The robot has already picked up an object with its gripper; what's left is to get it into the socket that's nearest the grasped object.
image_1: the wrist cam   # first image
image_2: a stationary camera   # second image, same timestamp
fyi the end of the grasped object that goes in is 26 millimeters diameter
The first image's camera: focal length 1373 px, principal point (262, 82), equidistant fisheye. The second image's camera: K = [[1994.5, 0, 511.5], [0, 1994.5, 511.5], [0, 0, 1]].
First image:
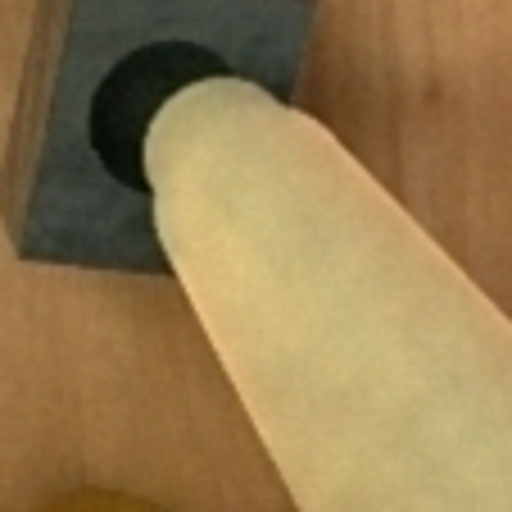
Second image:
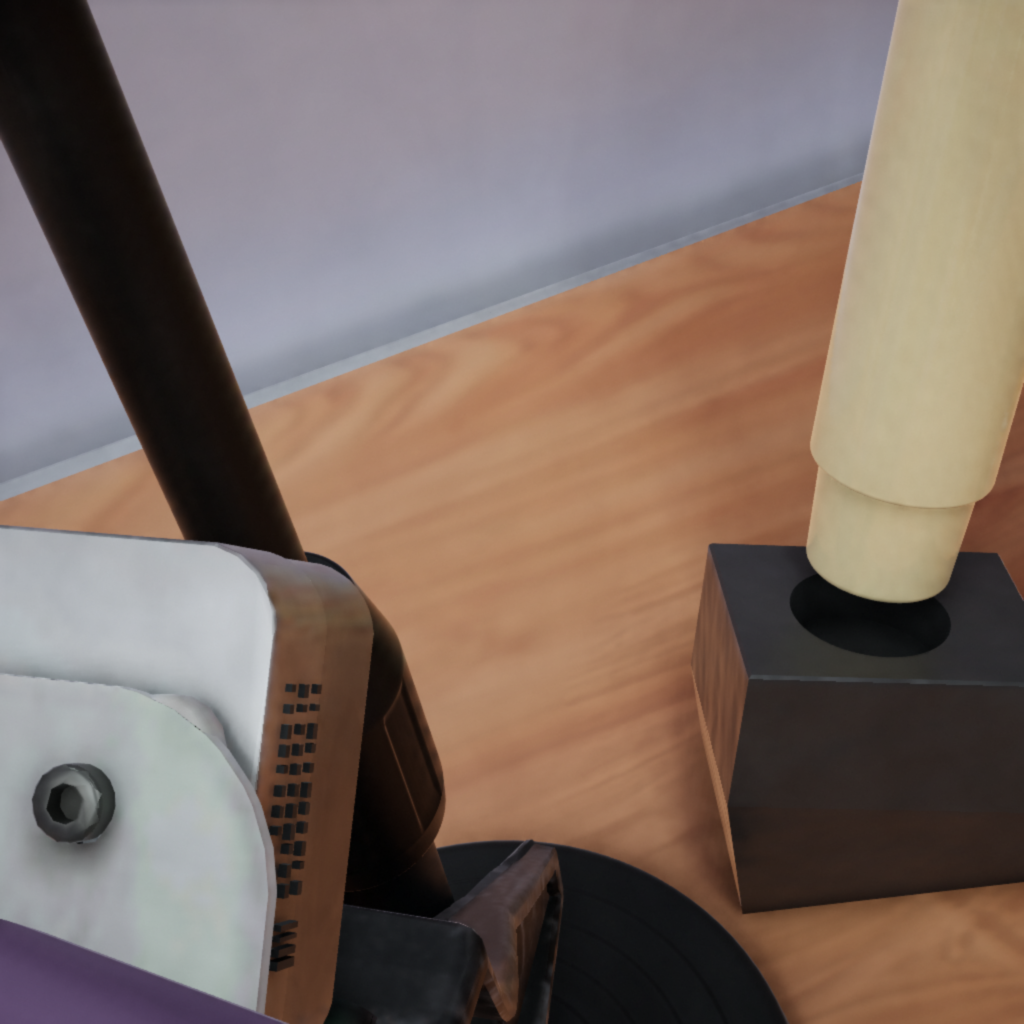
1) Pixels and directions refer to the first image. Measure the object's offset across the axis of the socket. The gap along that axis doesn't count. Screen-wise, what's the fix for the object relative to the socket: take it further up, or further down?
Take it further up on the screen.
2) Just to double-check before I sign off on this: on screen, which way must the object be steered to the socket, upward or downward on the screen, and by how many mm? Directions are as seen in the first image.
Upward, 4.2 mm
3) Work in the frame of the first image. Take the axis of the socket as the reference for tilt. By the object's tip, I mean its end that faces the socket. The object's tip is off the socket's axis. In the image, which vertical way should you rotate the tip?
Down
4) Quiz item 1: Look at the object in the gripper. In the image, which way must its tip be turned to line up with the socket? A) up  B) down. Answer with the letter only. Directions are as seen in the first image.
B
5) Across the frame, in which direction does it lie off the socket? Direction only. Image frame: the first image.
right
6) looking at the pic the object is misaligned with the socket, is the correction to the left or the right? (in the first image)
to the left
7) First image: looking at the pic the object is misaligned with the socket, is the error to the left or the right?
to the right
